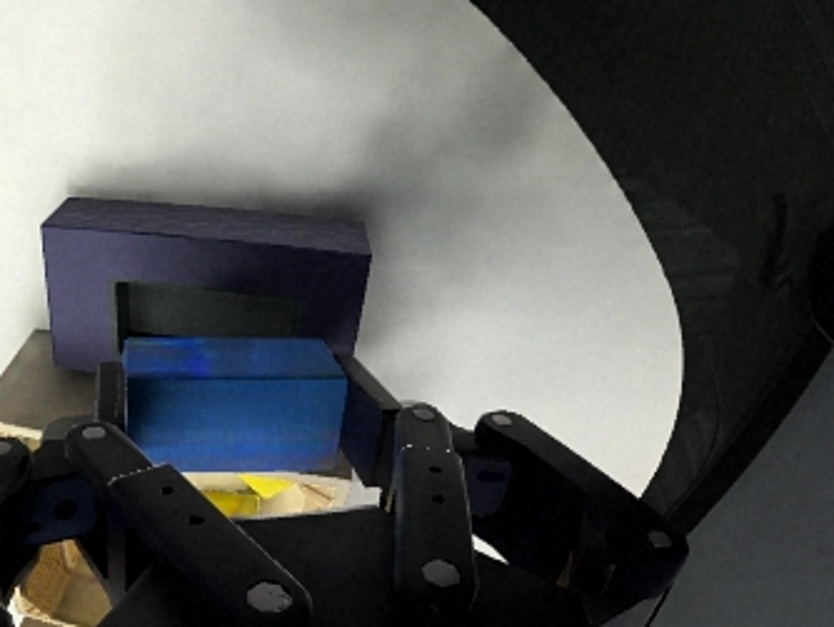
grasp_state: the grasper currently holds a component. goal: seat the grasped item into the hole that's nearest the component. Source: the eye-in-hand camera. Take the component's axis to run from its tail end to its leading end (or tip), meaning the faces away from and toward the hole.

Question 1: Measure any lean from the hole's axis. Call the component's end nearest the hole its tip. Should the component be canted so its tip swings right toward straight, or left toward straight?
Right
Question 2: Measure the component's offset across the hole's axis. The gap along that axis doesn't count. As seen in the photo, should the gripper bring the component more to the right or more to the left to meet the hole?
It should bring it more to the left.
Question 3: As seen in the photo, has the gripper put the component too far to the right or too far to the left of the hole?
It has put it too far to the right.
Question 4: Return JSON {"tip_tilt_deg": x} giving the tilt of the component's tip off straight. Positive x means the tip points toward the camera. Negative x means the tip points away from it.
{"tip_tilt_deg": -14}
